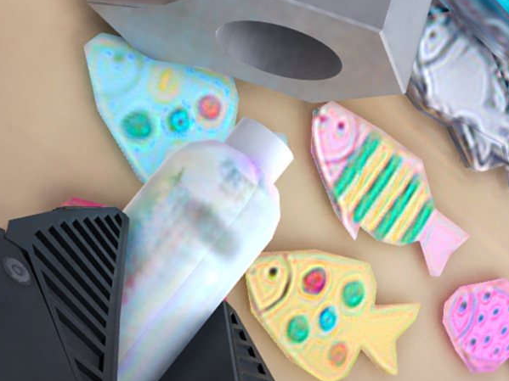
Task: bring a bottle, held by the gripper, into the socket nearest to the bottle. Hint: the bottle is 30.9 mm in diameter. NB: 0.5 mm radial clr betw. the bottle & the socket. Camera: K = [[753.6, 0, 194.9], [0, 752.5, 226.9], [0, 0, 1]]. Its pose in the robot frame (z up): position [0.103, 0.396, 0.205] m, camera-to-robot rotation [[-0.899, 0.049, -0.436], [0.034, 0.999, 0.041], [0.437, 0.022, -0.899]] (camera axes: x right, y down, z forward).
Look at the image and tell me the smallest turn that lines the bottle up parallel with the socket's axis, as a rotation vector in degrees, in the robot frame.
[9, -4, 19]
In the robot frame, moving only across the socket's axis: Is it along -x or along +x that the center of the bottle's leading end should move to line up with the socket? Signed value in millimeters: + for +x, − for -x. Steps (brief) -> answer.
Move right ≈ -3.6 mm, along [-0.82, 0.32, 0.47]
Move to the far side ≈ 3.1 mm, along [-0.43, 0.17, -0.88]
x: -3.6 × -0.82 + 3.1 × -0.43 = 1.6 mm
=> 1.6
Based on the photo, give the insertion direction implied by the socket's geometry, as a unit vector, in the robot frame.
[-0.36, -0.93, 0.00]
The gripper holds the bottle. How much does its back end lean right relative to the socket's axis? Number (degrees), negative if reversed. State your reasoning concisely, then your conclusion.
Leading end at (267, 139)
50 mm back along its center line: (132, 304)
If it were straight, that would be at (205, 343)
The difference has a component of 80.7 px left
At about 4.36 px/mm, that's 80.7 / 4.36 = 18.5 mm
Its back end leans asin(18.5 / 50) = 22° that way, so its leading end points right
=> -22
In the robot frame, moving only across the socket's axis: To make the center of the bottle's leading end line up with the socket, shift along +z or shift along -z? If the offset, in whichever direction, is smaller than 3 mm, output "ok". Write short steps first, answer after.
Move right ≈ -3.6 mm, along [-0.82, 0.32, 0.47]
Move to the far side ≈ 3.1 mm, along [-0.43, 0.17, -0.88]
z: -3.6 × 0.47 + 3.1 × -0.88 = -4.4 mm
=> -z
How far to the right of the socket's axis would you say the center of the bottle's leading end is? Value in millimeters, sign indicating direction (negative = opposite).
3.6
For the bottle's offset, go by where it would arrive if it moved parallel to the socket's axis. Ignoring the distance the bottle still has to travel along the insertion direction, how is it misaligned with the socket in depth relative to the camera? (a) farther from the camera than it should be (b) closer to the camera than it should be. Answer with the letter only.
b
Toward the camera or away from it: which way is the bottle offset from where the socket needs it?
Toward
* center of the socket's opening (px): (278, 52)
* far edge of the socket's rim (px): (272, 73)
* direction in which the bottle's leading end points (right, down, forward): [0.63, -0.77, 0.10]
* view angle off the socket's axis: 69°
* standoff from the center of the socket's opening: 22.4 mm
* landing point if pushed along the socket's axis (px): (293, 51)
